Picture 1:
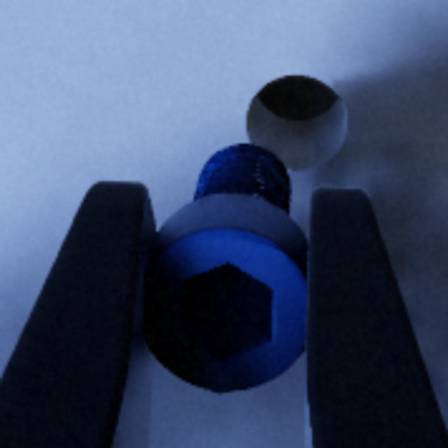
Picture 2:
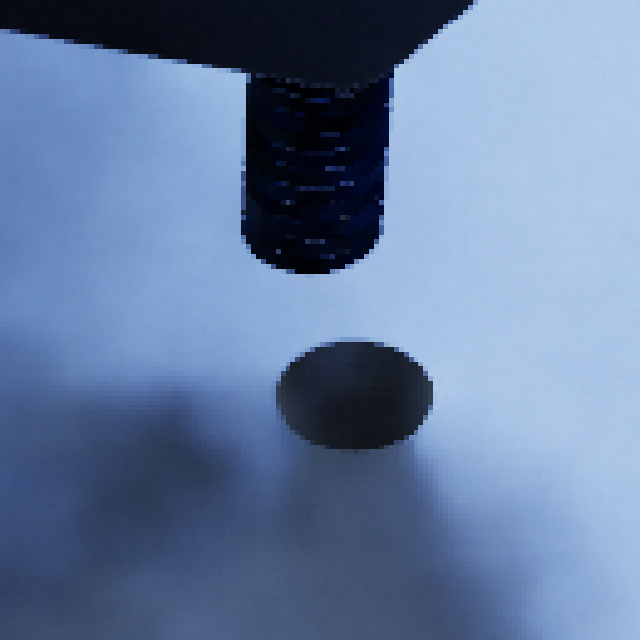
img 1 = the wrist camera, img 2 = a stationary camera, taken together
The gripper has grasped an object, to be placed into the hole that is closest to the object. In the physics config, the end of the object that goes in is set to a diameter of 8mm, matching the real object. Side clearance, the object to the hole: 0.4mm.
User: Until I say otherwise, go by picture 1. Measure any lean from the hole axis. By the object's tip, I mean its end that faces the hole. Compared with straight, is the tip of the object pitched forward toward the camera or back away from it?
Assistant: The tip is pitched back away from the camera.
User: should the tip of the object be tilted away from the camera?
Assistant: no
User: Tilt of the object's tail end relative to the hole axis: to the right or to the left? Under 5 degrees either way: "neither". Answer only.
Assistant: neither
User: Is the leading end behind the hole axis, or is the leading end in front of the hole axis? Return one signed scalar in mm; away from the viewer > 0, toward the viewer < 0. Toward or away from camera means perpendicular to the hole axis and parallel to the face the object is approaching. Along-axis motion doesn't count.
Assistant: 3.1
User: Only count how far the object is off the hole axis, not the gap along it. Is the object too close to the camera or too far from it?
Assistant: Too far
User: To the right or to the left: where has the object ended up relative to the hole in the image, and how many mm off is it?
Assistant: To the left, 4.2 mm
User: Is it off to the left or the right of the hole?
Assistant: left
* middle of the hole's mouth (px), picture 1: (296, 123)
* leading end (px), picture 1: (244, 186)
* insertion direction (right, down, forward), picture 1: [0.03, -0.32, 0.95]
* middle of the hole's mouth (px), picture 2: (354, 393)
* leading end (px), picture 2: (311, 230)
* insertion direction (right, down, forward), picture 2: [0.04, 0.72, 0.69]
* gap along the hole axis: 8.6 mm
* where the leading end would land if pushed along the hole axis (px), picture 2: (312, 338)
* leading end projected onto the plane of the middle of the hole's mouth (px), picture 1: (248, 152)
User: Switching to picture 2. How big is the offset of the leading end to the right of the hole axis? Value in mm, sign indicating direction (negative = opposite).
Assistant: -2.4
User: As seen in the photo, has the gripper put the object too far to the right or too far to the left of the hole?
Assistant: It has put it too far to the left.
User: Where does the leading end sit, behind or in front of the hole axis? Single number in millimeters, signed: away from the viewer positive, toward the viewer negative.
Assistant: 4.7
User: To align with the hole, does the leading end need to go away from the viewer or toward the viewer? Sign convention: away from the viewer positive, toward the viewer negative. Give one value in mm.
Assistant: -4.7
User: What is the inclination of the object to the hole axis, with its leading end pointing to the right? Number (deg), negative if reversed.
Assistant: -3
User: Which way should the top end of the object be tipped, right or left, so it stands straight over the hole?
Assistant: It should be tipped left.
